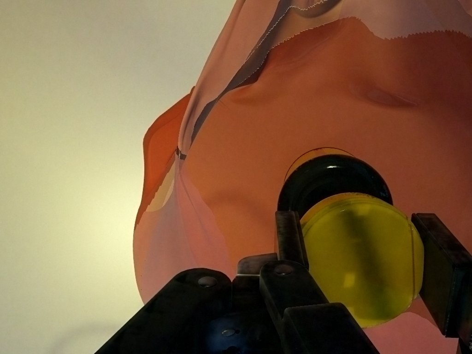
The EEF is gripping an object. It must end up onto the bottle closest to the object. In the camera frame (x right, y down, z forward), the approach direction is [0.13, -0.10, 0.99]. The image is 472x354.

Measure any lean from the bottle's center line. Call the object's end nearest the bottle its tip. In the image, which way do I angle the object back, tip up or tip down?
Tip down

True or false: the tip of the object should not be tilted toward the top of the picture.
True
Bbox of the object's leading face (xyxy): [290, 192, 410, 308]
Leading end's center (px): (350, 251)

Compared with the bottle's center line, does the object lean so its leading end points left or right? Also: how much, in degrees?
Left, 6°

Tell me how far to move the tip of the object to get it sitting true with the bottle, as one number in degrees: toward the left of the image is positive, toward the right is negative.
-6°
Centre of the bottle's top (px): (339, 223)
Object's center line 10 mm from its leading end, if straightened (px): (353, 259)
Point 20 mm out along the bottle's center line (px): (343, 234)

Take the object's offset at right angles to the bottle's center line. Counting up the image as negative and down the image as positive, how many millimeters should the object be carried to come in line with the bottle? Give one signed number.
-4 mm

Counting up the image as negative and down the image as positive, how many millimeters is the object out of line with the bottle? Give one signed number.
+4 mm
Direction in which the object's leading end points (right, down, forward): [0.02, -0.14, 0.99]
